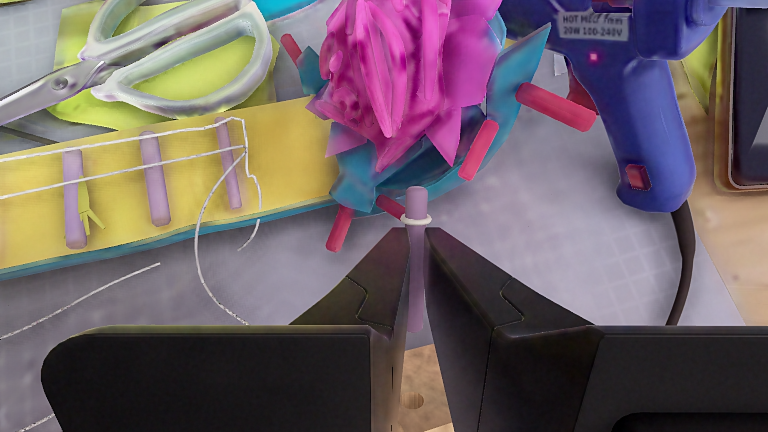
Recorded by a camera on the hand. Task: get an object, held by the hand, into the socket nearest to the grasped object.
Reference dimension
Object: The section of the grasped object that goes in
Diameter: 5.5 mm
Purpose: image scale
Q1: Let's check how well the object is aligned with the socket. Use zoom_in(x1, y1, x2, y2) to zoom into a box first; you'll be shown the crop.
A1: zoom_in(320, 172, 580, 432)
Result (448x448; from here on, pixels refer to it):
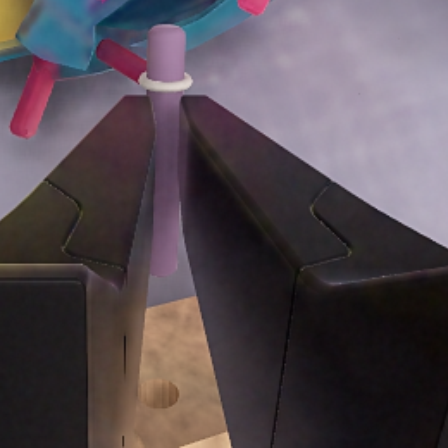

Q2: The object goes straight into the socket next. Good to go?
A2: No. Move the object 1.7 mm to the far side. Then slide it straight in.

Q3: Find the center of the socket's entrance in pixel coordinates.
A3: (158, 393)

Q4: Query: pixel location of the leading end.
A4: (160, 270)

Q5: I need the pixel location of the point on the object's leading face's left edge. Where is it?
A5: (142, 269)

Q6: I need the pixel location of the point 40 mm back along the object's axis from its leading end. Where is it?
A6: (166, 27)

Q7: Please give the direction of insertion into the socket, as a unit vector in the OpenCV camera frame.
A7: [0.01, 0.95, 0.32]

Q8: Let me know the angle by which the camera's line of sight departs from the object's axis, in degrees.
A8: 58°

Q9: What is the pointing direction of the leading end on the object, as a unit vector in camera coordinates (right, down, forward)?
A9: [0.00, 0.96, 0.29]

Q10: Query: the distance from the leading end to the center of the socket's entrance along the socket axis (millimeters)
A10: 26.2 mm

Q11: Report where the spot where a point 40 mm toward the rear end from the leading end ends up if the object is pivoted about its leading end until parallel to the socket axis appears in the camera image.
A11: (162, 29)

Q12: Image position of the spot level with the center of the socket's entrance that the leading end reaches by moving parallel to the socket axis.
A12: (158, 400)

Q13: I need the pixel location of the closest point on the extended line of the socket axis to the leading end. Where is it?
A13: (159, 264)

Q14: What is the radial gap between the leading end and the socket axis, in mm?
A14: 1.7 mm
